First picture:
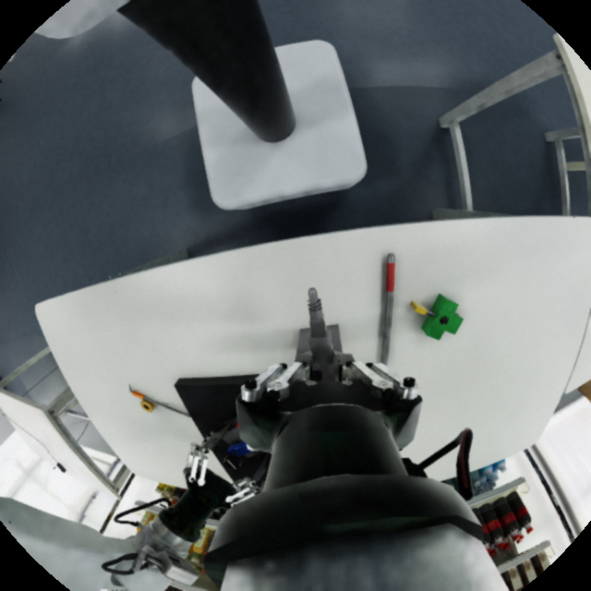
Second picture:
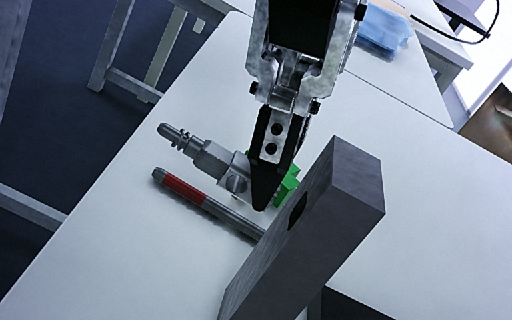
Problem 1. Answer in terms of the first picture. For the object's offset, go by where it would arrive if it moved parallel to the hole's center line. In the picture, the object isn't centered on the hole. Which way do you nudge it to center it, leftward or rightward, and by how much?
Leftward, 13 mm

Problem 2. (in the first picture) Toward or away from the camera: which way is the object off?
Away from the camera

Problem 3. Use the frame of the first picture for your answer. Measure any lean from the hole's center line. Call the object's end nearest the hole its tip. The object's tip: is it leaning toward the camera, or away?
away

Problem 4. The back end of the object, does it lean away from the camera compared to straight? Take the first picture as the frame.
No

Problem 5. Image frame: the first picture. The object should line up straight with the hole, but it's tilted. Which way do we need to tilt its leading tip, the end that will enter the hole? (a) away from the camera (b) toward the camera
b
